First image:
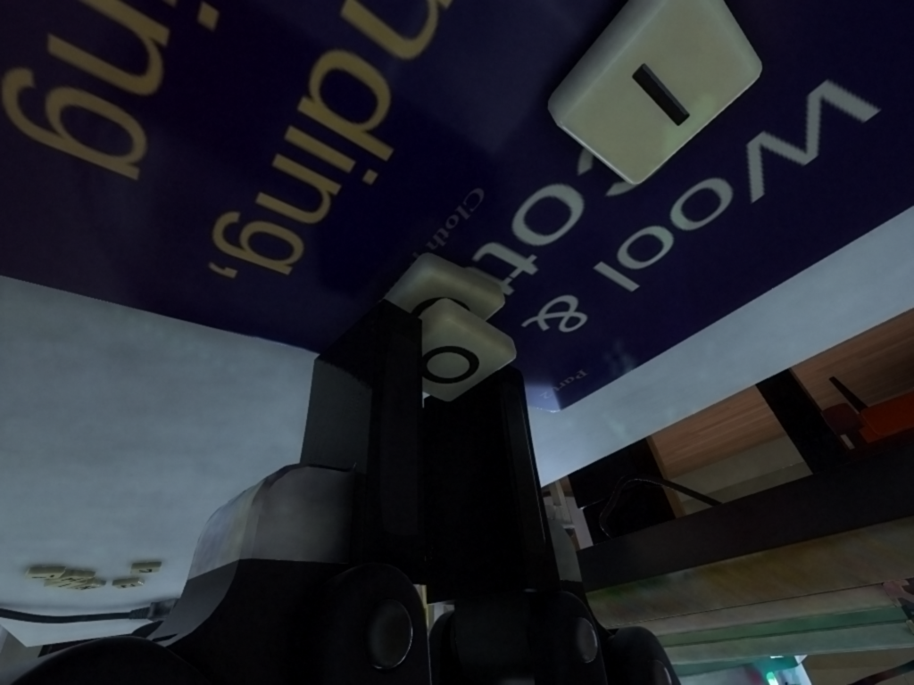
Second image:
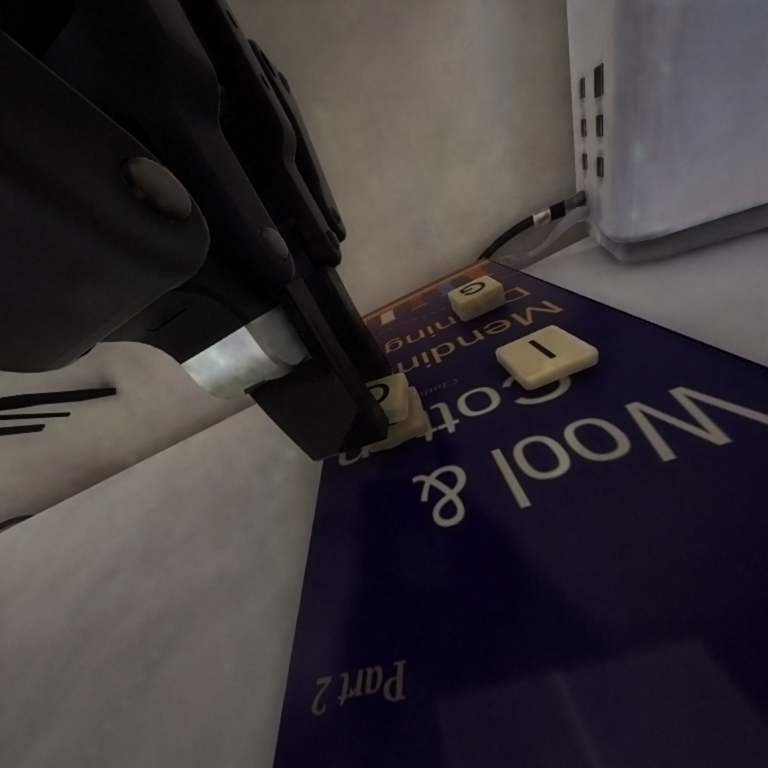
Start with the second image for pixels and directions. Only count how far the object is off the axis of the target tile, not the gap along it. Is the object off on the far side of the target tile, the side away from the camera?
No
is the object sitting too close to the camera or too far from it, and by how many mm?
too close to the camera, 1.3 mm
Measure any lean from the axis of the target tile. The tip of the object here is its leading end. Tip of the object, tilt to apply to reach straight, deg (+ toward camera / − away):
-3.5°
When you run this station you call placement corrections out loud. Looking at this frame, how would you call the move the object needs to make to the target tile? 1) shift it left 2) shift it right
2
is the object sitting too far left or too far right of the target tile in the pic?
too far left
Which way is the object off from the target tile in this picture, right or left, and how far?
Left, 2.3 mm
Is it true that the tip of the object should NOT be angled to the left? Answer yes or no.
yes
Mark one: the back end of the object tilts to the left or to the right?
right
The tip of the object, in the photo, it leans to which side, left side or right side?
left
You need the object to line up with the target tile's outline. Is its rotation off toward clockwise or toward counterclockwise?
It's off toward clockwise.
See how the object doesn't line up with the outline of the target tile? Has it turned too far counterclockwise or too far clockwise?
clockwise
